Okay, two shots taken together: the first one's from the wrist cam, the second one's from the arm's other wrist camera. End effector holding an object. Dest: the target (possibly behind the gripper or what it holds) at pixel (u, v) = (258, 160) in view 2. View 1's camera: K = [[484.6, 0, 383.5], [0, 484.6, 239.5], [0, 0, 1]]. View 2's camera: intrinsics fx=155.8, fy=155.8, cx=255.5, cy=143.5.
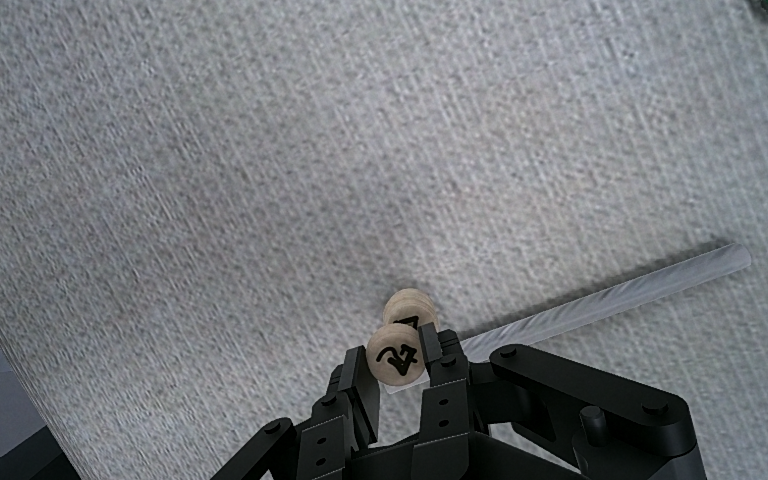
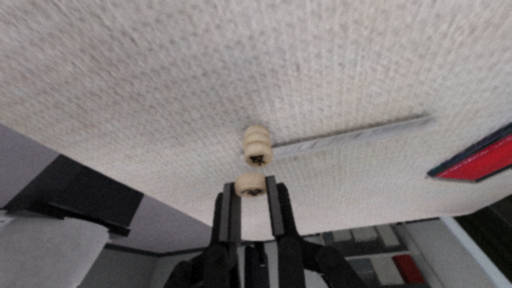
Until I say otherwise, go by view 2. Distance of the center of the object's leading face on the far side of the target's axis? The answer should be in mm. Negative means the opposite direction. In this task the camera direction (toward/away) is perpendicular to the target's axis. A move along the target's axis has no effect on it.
1
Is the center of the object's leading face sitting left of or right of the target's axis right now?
Left
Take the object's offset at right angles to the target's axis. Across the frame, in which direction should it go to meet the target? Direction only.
right
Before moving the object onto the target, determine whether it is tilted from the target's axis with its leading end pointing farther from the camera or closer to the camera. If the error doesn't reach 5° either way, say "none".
Closer
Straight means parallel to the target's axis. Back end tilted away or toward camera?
away
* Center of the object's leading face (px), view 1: [396, 348]
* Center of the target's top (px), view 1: [411, 330]
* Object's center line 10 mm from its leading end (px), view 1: [397, 360]
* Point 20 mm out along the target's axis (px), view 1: [412, 346]
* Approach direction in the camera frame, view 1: [0.04, -0.14, 0.99]
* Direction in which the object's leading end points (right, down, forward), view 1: [-0.01, -0.26, 0.97]
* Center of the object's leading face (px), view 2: [251, 178]
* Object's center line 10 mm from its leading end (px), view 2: [252, 191]
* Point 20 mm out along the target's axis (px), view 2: [260, 181]
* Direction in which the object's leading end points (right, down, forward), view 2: [-0.07, -0.80, 0.59]
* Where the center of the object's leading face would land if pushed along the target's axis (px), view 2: [250, 161]
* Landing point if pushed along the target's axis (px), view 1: [397, 335]
